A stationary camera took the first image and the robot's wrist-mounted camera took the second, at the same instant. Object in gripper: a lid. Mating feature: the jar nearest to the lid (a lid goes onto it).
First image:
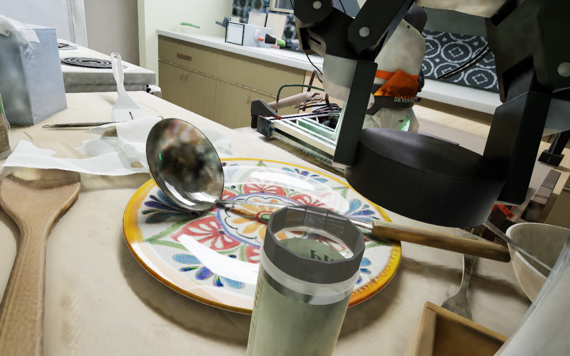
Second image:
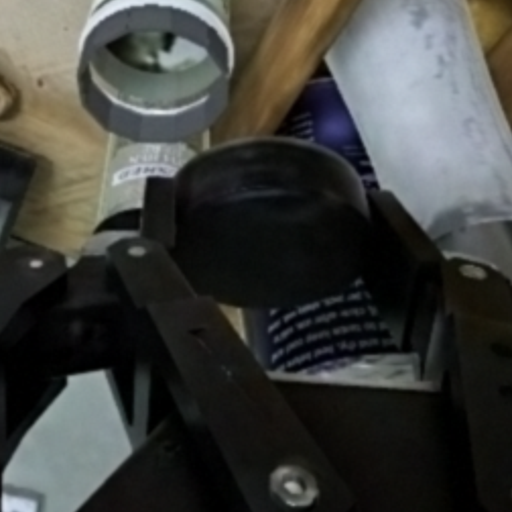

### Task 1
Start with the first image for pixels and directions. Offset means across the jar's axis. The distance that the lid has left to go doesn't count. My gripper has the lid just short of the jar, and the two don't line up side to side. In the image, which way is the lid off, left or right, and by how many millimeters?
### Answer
Right, 32 mm
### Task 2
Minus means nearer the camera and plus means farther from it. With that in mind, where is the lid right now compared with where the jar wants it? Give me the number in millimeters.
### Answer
-5 mm
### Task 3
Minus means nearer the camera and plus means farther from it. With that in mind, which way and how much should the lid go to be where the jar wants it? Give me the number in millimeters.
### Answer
+5 mm
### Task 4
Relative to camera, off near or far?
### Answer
Near
